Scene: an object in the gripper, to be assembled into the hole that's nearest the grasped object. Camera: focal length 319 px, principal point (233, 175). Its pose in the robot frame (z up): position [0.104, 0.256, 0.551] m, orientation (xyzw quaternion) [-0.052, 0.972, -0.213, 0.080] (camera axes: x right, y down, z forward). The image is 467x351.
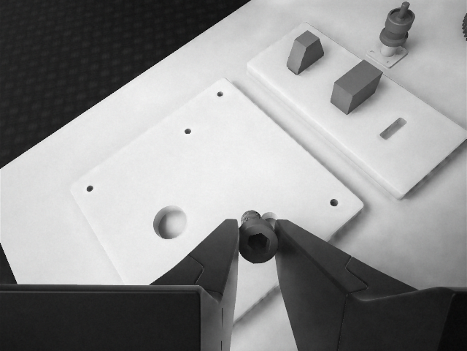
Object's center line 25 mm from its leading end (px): (257, 241)
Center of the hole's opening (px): (269, 221)
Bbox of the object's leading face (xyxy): [240, 209, 261, 229]
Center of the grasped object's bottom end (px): (251, 219)
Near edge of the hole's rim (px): (271, 230)
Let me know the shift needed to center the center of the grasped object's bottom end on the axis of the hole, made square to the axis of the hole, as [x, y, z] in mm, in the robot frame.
[-6.0, -7.7, 0.0]
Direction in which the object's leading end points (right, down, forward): [-0.03, -0.14, 0.99]
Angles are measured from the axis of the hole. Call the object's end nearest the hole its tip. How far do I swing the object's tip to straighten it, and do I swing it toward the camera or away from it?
34°, toward the camera
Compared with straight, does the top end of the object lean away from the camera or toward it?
toward
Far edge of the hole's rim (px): (267, 212)
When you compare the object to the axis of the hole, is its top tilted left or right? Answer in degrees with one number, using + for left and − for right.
-3
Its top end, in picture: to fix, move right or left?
left
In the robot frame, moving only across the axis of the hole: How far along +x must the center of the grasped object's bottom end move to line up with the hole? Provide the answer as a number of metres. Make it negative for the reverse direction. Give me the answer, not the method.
-0.006
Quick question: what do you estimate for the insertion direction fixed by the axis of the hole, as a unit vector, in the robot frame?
[0.00, 0.00, -1.00]
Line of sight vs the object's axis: 17°
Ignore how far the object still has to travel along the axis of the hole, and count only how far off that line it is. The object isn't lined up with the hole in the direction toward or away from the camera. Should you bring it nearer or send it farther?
Farther
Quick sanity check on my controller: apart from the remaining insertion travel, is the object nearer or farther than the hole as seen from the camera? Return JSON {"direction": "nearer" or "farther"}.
{"direction": "nearer"}
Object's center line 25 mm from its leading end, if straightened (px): (244, 197)
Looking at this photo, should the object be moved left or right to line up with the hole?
It should be moved right.
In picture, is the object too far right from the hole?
No
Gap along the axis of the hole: 0.025 m
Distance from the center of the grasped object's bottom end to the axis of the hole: 0.010 m
